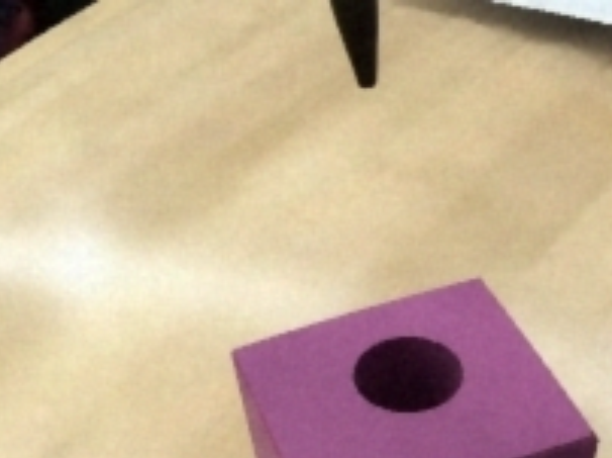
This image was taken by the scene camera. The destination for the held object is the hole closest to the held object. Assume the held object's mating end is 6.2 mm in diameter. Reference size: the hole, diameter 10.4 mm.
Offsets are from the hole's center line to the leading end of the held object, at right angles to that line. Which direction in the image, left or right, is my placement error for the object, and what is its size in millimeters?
Left, 1.9 mm
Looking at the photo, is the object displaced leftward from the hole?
Yes
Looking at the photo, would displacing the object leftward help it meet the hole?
No
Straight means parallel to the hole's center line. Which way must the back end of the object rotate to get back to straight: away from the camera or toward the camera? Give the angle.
Away from the camera, 6°
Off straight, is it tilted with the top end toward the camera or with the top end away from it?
Top toward
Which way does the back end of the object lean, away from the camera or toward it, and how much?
Toward the camera, 6 degrees.
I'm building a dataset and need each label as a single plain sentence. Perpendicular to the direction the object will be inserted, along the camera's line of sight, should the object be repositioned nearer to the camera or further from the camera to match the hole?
It should be repositioned nearer to the camera.
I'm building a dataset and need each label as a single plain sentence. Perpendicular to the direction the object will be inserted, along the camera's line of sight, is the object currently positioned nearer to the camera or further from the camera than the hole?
It is positioned further from the camera.
